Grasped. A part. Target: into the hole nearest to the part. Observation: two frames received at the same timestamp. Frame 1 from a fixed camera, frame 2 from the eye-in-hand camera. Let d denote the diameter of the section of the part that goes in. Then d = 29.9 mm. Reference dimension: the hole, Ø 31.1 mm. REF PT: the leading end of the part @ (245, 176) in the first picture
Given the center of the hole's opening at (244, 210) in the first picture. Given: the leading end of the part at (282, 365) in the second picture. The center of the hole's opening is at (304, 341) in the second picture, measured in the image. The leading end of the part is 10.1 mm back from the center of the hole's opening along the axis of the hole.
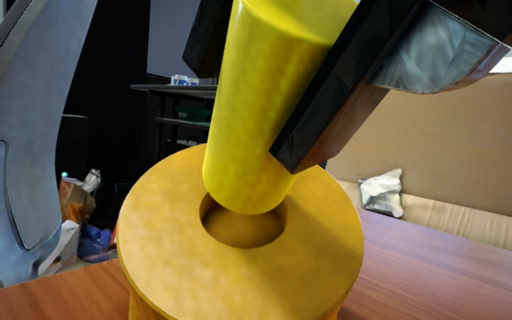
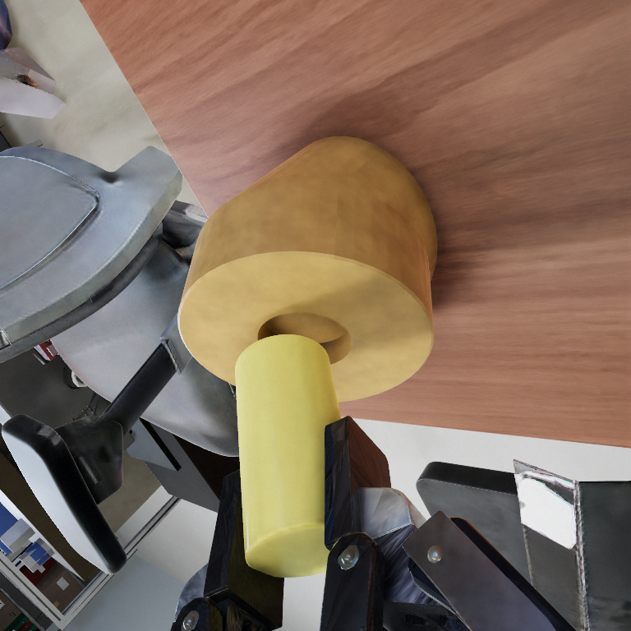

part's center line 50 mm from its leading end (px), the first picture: (296, 47)
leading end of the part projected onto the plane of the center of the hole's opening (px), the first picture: (243, 196)
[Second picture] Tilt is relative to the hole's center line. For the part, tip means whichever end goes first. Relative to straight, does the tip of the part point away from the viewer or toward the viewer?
away
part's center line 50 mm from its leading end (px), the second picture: (301, 514)
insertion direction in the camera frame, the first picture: [-0.10, 0.77, 0.64]
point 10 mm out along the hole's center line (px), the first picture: (246, 190)
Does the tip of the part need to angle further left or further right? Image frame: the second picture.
Further right
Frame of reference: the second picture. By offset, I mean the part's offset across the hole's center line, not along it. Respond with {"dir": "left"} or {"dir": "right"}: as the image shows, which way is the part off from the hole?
{"dir": "left"}
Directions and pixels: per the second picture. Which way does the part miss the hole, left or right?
left
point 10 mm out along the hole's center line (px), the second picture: (302, 367)
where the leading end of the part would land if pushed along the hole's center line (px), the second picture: (285, 339)
